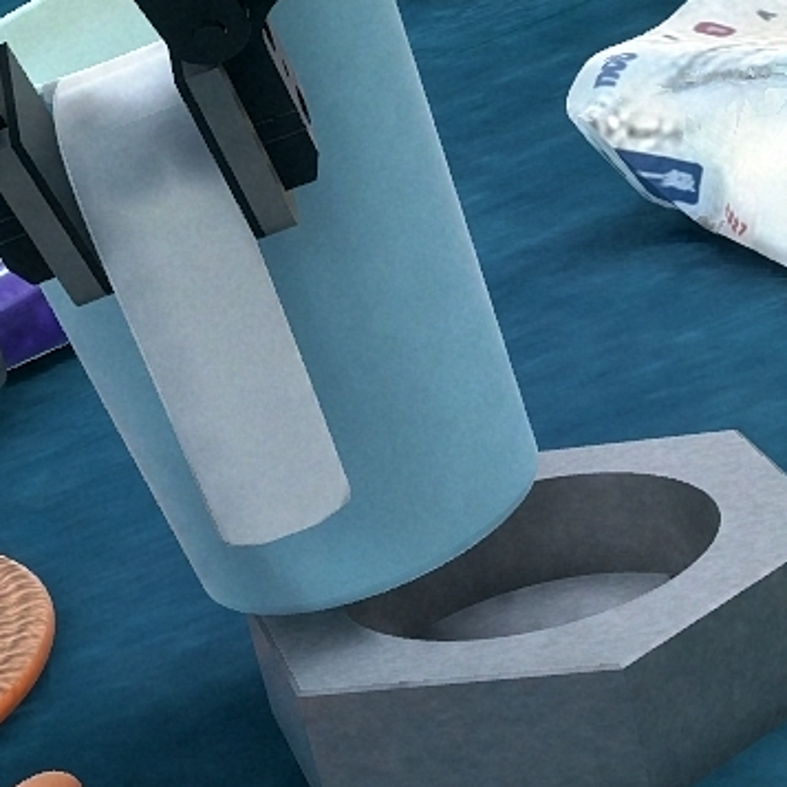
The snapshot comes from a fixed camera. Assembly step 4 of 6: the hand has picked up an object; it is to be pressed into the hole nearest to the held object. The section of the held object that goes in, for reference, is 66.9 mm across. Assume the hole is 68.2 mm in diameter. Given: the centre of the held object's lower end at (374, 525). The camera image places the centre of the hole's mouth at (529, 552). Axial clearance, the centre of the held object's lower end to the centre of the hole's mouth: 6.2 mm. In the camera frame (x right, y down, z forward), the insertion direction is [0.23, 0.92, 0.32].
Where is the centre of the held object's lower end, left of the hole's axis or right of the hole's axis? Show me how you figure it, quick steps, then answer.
Lower end at (374, 525), hole at (529, 552)
Gap along the axis ≈ 6.2 mm
Pushed straight in, it lands at (383, 557)
Its miss has a component of 143.2 px left
Scale that way ≈ 5.65 px/mm
Offset = 143.2 / 5.65 = 25.3 mm
So: Left
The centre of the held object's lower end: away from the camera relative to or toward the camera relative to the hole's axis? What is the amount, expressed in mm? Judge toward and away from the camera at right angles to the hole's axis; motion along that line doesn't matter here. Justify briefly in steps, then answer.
Lower end at (374, 525), hole at (529, 552)
Gap along the axis ≈ 6.2 mm
Pushed straight in, it lands at (383, 557)
Its miss has a component of 31.2 px away from the camera
Scale that way ≈ 2.1 px/mm
Offset = 31.2 / 2.1 = 14.9 mm
So: Away, 14.9 mm
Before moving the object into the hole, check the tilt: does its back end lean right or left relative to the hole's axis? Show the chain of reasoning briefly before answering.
Lower end at (374, 525)
50 mm back along its center line: (270, 278)
If it were straight, that would be at (307, 264)
The difference has a component of 39.9 px left
At about 5.76 px/mm, that's 39.9 / 5.76 = 6.9 mm
Its back end leans asin(6.9 / 50) = 8° that way, so its lower end points right
So: Left
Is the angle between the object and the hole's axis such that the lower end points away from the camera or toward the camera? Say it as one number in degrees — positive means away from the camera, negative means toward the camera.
1
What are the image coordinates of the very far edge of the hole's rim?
(509, 486)
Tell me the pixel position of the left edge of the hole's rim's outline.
(339, 600)
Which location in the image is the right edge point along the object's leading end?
(541, 460)
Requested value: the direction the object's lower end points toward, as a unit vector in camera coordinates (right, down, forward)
[0.36, 0.87, 0.34]
